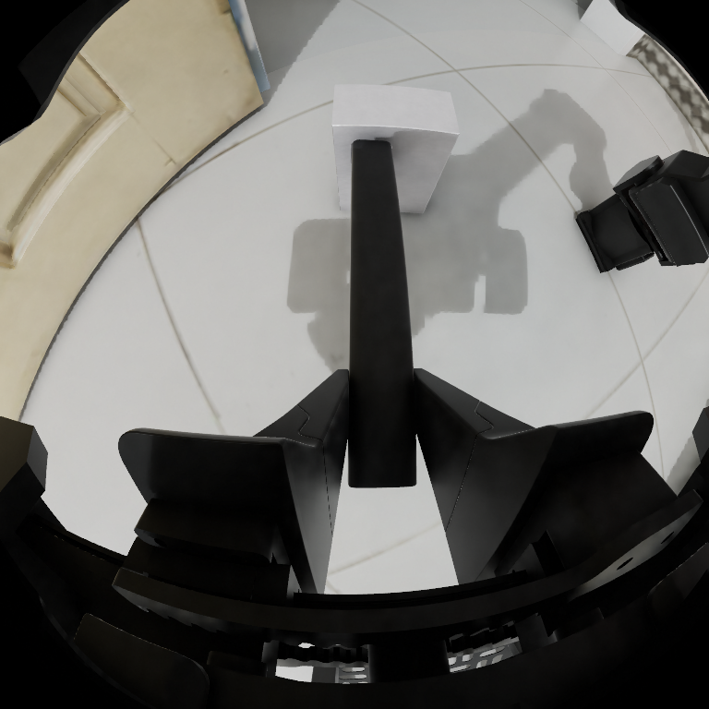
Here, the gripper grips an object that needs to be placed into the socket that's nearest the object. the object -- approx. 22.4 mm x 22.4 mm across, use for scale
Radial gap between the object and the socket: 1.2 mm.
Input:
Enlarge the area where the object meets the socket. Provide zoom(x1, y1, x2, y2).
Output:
zoom(270, 90, 460, 280)
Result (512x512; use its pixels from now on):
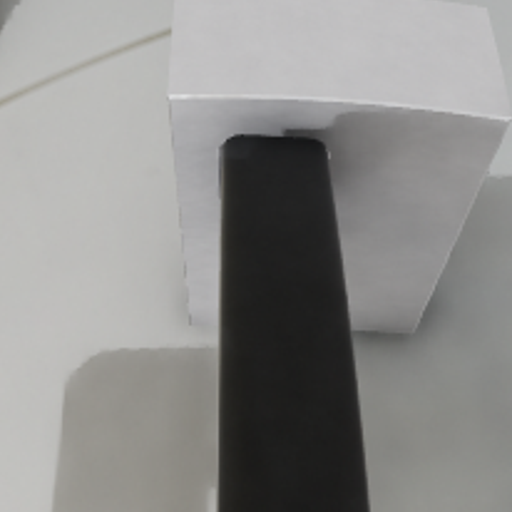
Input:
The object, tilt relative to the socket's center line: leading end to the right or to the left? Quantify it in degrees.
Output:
left, 1 deg
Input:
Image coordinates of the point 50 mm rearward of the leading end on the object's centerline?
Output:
(280, 326)
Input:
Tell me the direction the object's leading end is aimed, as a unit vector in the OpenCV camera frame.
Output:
[0.00, -0.95, 0.32]
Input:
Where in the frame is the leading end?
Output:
(272, 175)
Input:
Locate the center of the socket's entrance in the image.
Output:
(271, 175)
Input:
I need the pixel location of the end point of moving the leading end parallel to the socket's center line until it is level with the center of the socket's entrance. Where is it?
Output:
(272, 160)
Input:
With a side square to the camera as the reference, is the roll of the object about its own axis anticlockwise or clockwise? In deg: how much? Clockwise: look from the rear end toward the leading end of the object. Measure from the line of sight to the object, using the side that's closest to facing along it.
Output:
clockwise, 7 deg
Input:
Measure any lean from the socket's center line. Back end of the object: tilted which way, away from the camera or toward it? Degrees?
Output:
Toward the camera, 17°
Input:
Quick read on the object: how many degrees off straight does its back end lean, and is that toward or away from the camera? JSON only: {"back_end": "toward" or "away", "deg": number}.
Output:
{"back_end": "toward", "deg": 17}
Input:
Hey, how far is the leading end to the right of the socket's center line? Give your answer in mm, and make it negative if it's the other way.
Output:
0
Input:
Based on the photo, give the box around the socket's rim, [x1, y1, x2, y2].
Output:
[216, 140, 331, 207]
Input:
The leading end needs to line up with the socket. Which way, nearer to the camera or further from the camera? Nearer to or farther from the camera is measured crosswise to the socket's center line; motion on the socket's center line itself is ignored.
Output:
further
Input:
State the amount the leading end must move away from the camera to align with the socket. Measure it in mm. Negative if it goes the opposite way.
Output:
6
